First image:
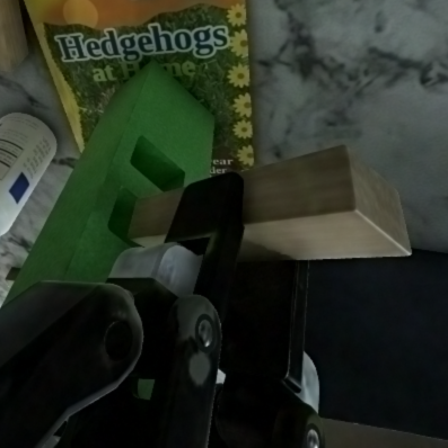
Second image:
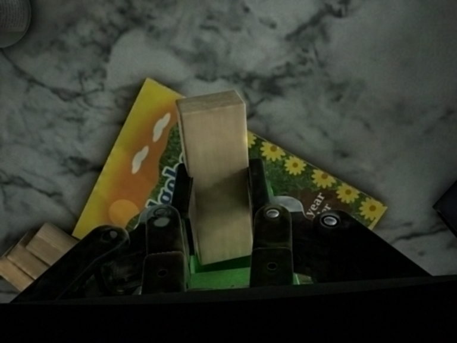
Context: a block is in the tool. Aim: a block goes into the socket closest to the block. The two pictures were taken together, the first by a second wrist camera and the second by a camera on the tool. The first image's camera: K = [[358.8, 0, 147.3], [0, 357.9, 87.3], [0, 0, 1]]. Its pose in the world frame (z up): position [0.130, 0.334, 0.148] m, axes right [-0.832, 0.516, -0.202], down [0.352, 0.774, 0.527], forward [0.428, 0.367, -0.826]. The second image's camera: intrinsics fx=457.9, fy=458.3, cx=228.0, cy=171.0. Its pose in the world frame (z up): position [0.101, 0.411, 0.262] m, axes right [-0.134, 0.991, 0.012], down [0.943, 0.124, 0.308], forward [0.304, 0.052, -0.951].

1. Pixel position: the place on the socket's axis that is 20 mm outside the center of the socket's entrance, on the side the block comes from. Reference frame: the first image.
(182, 209)
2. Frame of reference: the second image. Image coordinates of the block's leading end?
(224, 250)
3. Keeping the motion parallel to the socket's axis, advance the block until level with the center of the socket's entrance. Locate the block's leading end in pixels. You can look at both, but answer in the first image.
(145, 237)
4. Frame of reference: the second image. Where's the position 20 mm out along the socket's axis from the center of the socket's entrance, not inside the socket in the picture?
(216, 221)
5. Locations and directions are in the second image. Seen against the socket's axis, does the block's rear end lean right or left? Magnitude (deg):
Right, 1 deg
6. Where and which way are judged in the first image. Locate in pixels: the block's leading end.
(156, 232)
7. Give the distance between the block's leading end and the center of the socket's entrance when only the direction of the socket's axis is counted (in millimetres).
6.0 mm
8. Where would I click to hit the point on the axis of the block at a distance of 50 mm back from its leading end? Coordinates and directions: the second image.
(212, 159)
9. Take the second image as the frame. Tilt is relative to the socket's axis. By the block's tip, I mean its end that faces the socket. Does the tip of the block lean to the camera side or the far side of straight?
It leans to the far side, by 14°.
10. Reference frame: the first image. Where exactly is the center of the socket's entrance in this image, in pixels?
(144, 228)
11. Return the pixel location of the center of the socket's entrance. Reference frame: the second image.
(222, 259)
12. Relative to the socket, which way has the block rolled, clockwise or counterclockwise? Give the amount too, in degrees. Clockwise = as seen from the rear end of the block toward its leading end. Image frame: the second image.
Counterclockwise, 11 deg
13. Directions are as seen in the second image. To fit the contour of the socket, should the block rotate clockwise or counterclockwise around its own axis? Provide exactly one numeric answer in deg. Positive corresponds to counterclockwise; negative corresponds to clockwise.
-11
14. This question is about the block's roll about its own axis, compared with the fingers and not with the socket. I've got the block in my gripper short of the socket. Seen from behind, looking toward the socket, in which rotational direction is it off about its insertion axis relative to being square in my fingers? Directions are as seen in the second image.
Counter-clockwise
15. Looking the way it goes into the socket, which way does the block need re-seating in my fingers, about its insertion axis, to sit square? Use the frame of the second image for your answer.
Clockwise
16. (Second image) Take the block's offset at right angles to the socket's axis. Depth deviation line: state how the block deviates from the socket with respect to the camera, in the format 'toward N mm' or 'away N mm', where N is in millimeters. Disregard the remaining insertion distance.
toward 2.8 mm
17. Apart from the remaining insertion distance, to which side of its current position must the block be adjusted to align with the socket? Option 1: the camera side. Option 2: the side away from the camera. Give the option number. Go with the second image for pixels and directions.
2
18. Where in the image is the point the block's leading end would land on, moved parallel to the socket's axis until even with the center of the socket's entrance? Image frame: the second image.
(225, 261)
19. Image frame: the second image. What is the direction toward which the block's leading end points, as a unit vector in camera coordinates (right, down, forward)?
[0.09, 0.85, 0.52]
